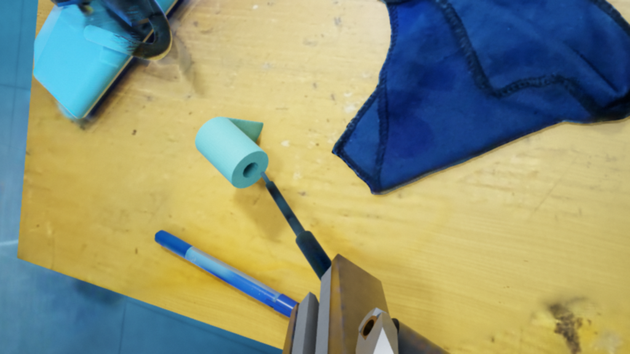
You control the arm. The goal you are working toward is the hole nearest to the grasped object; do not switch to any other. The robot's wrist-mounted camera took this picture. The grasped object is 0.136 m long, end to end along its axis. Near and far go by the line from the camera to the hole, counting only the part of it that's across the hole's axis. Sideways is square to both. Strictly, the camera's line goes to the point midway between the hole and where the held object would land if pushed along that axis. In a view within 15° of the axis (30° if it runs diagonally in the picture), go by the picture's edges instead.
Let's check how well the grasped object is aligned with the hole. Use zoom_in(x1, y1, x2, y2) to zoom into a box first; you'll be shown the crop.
zoom_in(220, 130, 320, 230)
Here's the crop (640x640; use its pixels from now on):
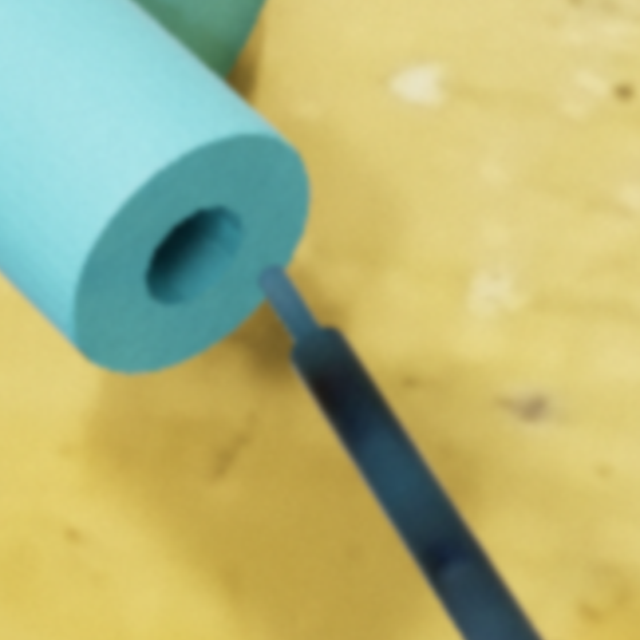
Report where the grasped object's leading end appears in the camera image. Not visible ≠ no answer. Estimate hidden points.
(271, 276)
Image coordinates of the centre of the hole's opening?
(194, 256)
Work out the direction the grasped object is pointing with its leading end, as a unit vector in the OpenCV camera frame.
[-0.47, -0.61, 0.64]
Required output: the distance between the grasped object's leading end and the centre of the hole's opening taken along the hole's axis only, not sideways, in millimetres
5 mm
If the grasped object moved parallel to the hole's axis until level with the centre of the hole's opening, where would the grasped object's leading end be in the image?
(233, 241)
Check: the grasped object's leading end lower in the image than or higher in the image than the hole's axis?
higher
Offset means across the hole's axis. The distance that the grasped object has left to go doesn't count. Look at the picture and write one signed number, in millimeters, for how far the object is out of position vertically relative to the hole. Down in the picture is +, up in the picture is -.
-3 mm
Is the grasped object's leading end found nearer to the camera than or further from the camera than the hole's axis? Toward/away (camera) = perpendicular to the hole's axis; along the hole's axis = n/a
further
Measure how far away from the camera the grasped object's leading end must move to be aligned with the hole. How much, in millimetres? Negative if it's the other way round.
-2
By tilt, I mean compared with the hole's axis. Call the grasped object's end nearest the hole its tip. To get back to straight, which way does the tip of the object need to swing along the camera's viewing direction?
Toward the camera
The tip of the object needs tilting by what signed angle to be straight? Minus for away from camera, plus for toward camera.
+11°
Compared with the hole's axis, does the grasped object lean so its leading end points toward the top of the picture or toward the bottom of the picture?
up
